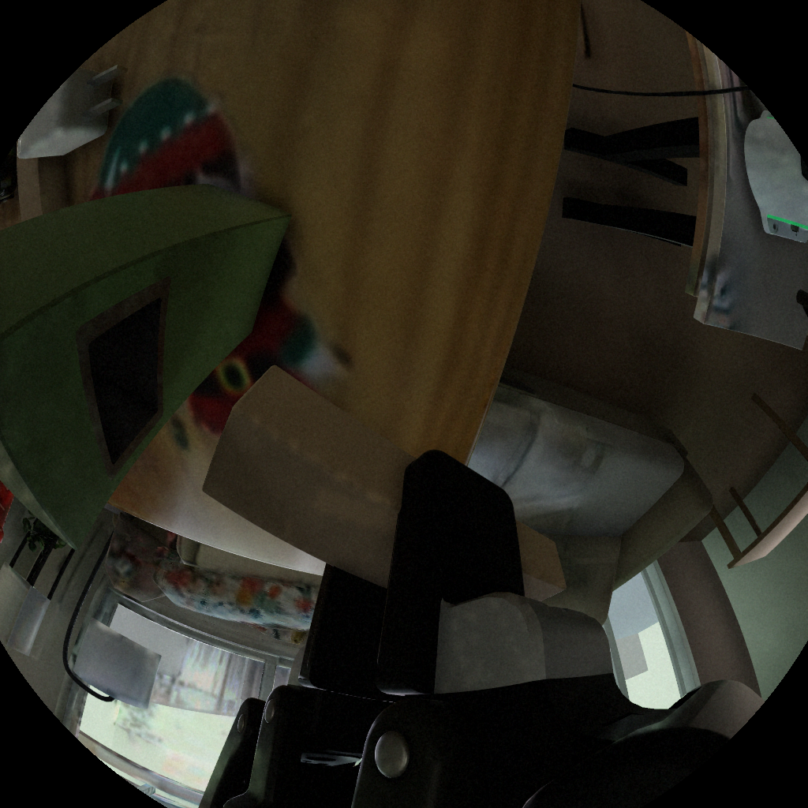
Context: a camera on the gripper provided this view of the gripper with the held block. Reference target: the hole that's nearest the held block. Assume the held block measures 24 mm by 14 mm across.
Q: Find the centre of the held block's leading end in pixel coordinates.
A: (232, 430)
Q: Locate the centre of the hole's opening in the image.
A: (129, 385)
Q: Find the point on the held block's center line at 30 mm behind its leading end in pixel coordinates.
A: (374, 516)
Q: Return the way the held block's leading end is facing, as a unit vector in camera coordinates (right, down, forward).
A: [-0.79, -0.55, -0.26]
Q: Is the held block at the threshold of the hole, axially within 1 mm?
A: no
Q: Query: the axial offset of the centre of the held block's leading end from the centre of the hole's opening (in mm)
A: 18 mm
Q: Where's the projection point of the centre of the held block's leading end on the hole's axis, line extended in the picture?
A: (219, 435)
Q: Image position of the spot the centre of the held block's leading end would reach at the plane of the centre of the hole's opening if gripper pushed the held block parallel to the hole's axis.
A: (151, 387)
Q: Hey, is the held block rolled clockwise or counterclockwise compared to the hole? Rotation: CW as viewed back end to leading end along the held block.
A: clockwise
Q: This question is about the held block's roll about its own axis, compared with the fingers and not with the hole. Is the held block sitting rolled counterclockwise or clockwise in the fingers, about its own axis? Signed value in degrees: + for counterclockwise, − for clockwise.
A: -3
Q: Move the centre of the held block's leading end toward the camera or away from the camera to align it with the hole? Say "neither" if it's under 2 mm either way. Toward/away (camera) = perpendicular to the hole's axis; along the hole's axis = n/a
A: toward
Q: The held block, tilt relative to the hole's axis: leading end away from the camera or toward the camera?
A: toward
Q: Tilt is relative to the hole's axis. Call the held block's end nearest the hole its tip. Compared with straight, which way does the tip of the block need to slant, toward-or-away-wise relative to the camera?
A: Away from the camera
